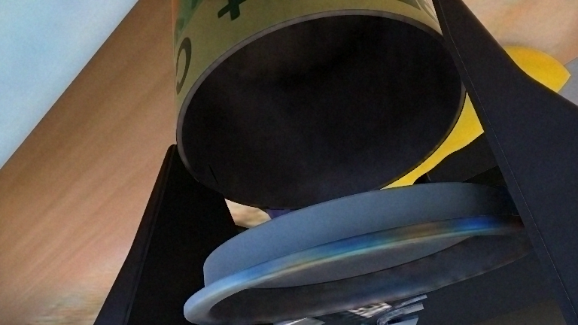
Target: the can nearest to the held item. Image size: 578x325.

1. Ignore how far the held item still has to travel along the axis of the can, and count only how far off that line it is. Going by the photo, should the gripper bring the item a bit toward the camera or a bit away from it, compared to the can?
A bit toward the camera, 3 mm.
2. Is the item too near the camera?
No
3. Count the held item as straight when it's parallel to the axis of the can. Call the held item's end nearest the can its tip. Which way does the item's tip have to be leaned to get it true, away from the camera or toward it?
Away
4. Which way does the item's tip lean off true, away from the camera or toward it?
Toward
